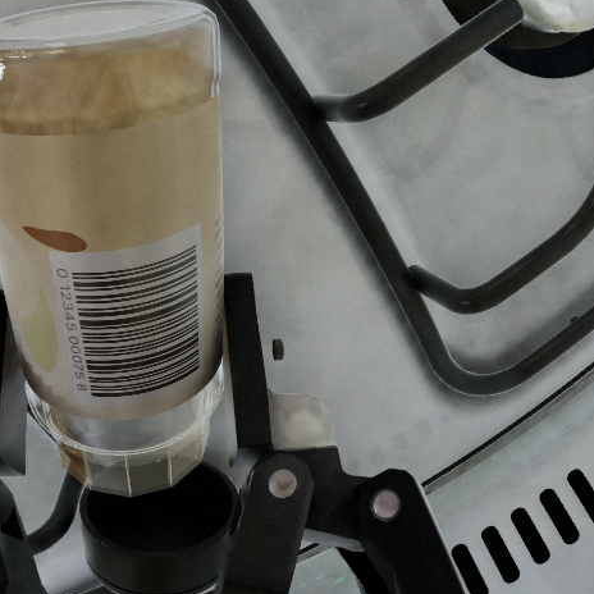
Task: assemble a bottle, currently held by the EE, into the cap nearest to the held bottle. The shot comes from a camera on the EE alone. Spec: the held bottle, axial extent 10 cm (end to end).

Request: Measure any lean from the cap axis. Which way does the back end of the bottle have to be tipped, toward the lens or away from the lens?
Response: Away from the lens
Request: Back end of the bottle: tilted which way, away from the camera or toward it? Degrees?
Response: Toward the camera, 13°
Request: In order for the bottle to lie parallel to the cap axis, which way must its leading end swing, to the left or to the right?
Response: Left
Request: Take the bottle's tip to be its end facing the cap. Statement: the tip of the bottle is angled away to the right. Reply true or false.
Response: true
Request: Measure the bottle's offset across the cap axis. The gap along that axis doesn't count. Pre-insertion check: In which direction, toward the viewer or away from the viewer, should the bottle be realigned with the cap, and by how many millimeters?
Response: Away from the viewer, 2.2 mm
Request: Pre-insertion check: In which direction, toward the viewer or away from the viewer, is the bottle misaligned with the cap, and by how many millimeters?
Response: Toward the viewer, 2.2 mm
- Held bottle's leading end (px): (132, 436)
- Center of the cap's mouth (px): (159, 500)
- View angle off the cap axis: 49°
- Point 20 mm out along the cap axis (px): (158, 442)
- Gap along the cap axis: 23.9 mm
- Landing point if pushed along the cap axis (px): (135, 506)
